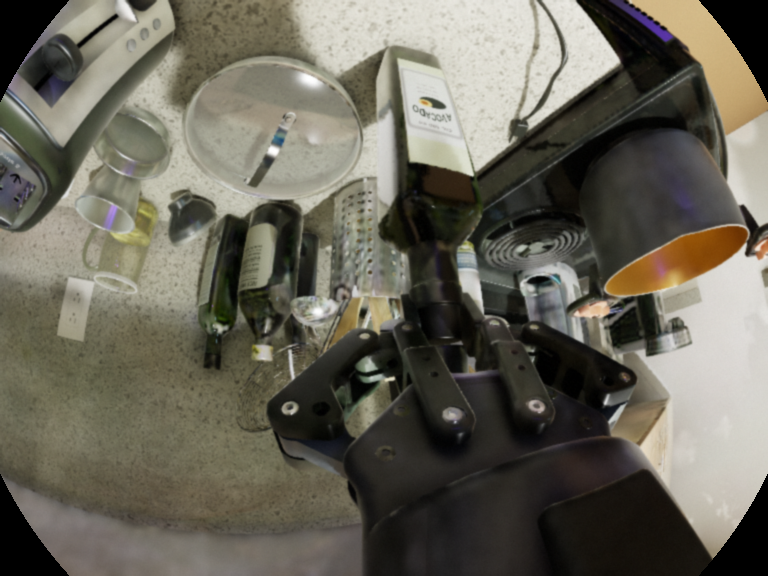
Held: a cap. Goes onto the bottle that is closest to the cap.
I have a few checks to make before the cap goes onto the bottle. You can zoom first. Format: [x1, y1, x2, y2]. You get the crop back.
[400, 280, 500, 380]
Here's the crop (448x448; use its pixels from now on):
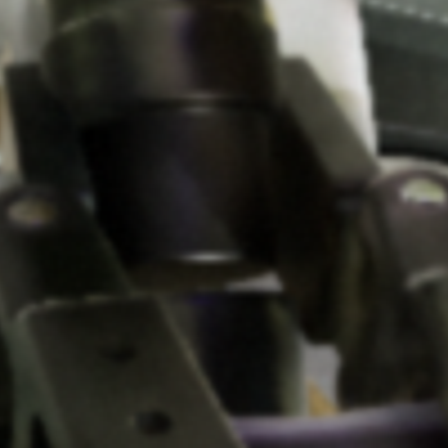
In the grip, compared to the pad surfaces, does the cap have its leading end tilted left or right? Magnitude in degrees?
Hard to tell from this view: probably between 39 degrees left and 15 degrees right. A closer look or another angle would help.
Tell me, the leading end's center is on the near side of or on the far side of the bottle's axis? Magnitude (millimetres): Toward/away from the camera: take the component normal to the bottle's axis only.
Can't tell exactly from this view: probably between 3 mm to the near side and 12 mm to the far side. I'd look again from closer, or from another side.
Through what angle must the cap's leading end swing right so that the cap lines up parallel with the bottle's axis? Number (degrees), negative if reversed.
0
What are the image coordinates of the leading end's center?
[176, 306]
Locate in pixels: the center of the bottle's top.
[176, 278]
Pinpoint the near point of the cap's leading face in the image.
[175, 289]
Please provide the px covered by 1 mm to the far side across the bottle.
1.2
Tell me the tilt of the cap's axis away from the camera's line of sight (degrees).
83
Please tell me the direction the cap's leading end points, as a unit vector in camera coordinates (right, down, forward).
[-0.02, -0.94, 0.33]
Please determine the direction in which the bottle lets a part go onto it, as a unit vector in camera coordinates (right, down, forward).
[-0.02, -0.94, 0.34]
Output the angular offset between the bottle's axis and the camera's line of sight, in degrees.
81
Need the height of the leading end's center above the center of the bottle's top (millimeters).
3
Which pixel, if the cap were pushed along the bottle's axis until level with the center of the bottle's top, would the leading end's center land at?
[174, 280]
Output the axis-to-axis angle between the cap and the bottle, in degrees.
0
